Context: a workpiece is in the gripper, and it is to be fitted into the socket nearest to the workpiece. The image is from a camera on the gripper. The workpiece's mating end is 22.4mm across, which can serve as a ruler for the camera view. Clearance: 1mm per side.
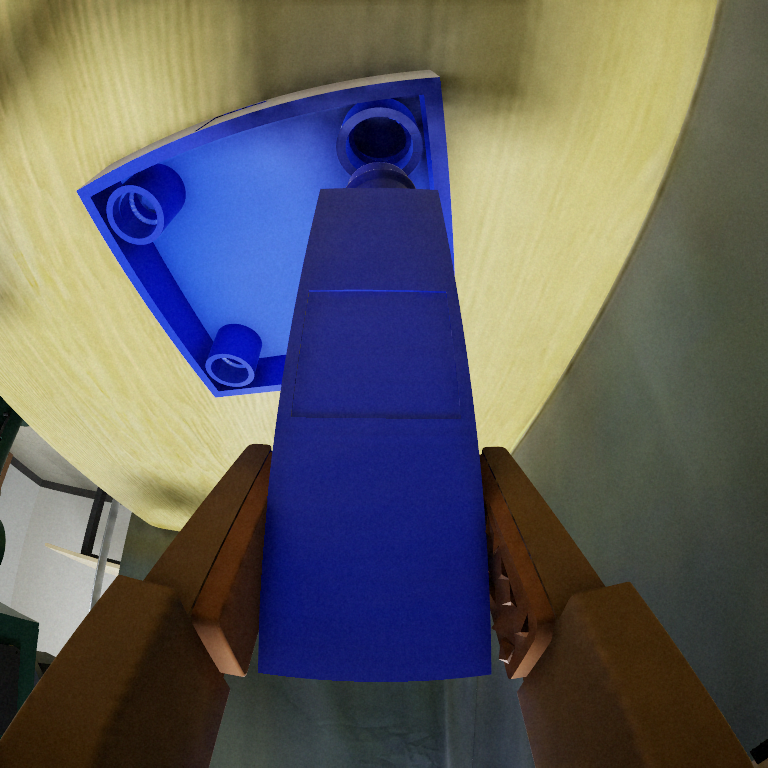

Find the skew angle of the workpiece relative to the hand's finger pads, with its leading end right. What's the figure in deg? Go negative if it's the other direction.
-0.4

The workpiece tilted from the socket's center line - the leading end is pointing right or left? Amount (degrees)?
right, 0.3°

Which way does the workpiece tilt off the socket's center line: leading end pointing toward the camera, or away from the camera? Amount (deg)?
toward, 7.7°

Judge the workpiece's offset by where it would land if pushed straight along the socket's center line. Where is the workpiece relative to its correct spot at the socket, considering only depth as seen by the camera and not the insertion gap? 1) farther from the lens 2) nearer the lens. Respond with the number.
1

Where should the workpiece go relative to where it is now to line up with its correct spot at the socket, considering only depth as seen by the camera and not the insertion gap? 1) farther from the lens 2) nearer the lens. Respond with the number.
2
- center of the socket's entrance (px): (379, 147)
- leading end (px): (379, 188)
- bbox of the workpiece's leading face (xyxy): [347, 161, 410, 212]
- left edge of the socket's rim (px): (345, 147)
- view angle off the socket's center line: 16.7°
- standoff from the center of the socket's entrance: 23.7 mm
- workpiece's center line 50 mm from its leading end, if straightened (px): (378, 277)
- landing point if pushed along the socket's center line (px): (379, 164)
